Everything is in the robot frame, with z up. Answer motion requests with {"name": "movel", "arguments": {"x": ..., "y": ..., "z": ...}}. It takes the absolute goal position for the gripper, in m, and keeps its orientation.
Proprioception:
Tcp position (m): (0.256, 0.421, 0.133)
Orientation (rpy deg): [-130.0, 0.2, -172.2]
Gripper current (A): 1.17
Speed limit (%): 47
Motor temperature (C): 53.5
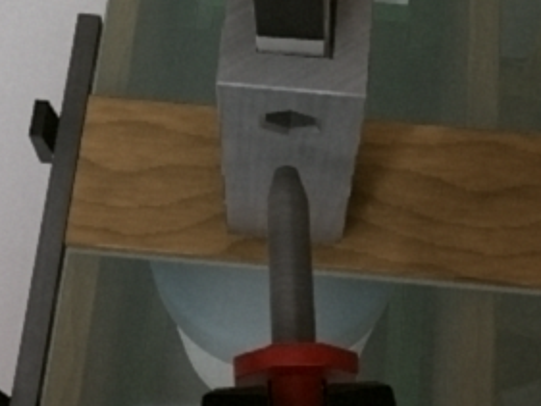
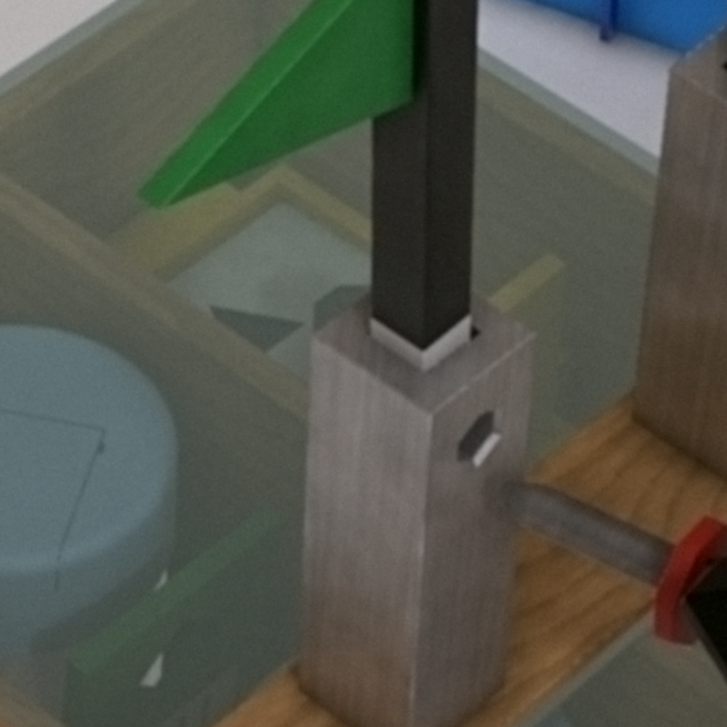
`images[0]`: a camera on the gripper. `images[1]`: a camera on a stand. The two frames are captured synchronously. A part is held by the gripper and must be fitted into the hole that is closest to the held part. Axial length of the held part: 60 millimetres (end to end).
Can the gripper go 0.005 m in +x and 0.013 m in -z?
{"name": "movel", "arguments": {"x": 0.261, "y": 0.421, "z": 0.120}}
